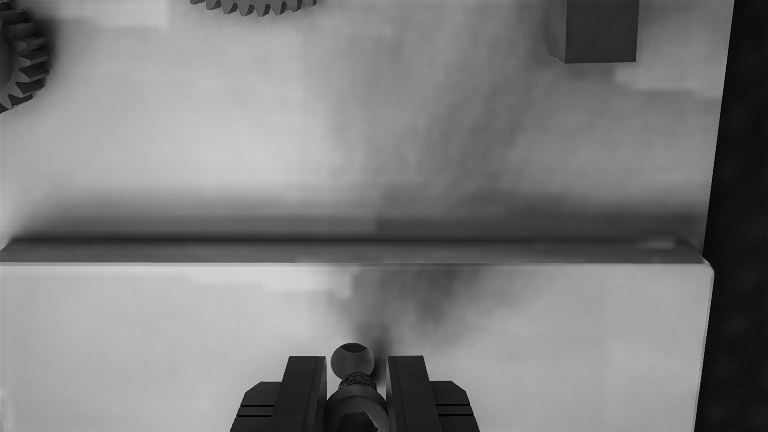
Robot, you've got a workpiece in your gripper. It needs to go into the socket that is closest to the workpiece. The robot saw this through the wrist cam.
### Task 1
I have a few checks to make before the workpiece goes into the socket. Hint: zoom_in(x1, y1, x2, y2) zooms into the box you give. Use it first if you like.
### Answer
zoom_in(300, 282, 450, 432)
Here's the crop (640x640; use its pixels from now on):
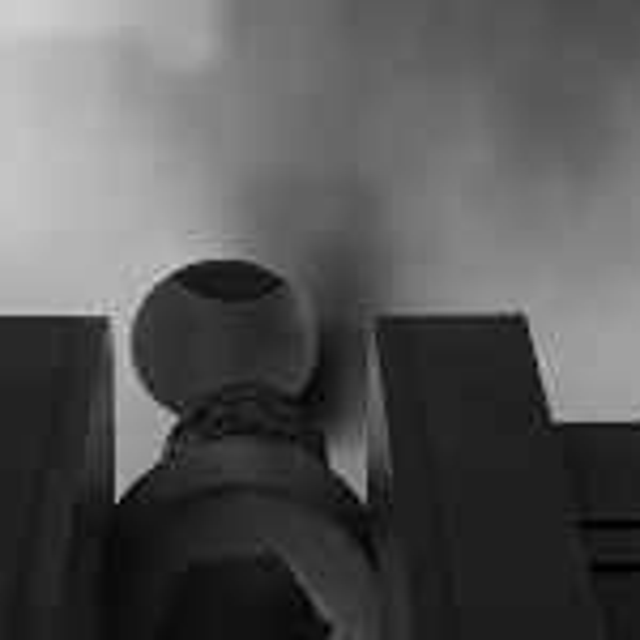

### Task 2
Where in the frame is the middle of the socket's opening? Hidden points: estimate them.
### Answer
(224, 344)

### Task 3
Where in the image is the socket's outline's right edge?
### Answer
(315, 349)

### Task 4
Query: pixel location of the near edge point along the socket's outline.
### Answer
(229, 261)

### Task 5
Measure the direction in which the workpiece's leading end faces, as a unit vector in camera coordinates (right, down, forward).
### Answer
[-0.02, -0.04, 1.00]

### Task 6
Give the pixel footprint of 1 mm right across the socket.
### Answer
20.2

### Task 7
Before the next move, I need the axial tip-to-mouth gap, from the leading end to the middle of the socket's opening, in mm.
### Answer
1.9 mm

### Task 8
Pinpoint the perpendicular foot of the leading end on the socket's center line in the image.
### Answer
(222, 363)

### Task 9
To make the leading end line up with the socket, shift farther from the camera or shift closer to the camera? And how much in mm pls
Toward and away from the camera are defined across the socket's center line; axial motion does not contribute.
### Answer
closer, 5.5 mm

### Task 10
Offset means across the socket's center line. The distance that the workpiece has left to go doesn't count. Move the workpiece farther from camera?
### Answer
No

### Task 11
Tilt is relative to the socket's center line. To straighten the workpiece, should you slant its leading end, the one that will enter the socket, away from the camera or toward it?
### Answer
toward

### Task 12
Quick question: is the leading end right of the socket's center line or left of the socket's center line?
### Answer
right

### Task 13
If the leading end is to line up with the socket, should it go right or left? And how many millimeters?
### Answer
left, 1.4 mm
